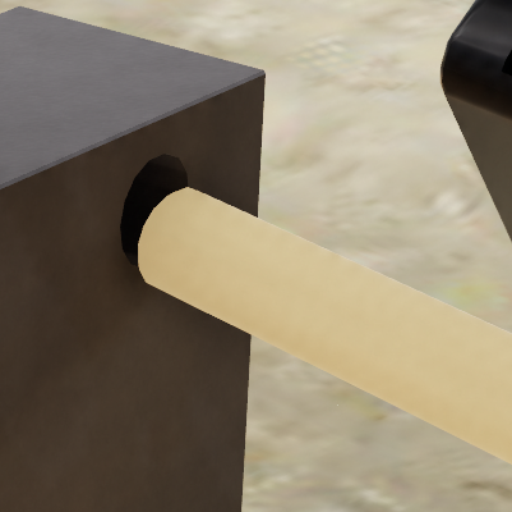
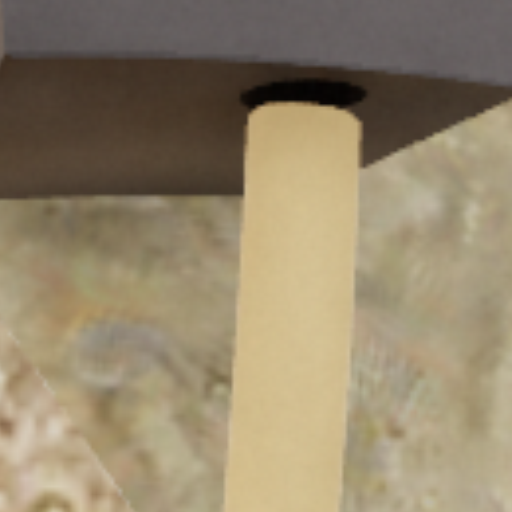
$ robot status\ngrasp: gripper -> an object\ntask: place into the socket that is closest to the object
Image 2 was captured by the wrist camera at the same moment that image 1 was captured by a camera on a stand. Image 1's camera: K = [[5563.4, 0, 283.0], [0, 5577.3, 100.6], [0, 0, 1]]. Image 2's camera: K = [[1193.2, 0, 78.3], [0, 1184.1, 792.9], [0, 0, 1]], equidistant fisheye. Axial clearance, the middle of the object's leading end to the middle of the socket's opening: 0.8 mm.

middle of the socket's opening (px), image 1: [154, 210]
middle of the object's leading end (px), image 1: [164, 233]
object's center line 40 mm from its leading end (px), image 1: [411, 341]
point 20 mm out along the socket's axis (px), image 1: [281, 246]
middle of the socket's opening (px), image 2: [303, 96]
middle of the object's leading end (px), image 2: [303, 110]
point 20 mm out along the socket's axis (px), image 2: [315, 250]
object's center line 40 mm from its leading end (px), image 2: [299, 416]
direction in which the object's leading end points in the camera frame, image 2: [-0.01, -0.92, -0.39]
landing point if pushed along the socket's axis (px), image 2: [303, 104]
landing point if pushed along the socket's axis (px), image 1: [159, 232]

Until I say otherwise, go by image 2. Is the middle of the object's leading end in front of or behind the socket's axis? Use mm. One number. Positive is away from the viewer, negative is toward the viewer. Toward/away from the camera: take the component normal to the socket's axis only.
4

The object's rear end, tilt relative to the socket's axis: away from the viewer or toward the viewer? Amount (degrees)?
away, 5°

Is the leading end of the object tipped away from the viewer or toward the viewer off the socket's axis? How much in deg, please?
toward, 5°

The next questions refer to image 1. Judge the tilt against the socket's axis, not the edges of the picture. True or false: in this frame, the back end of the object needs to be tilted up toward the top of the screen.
True
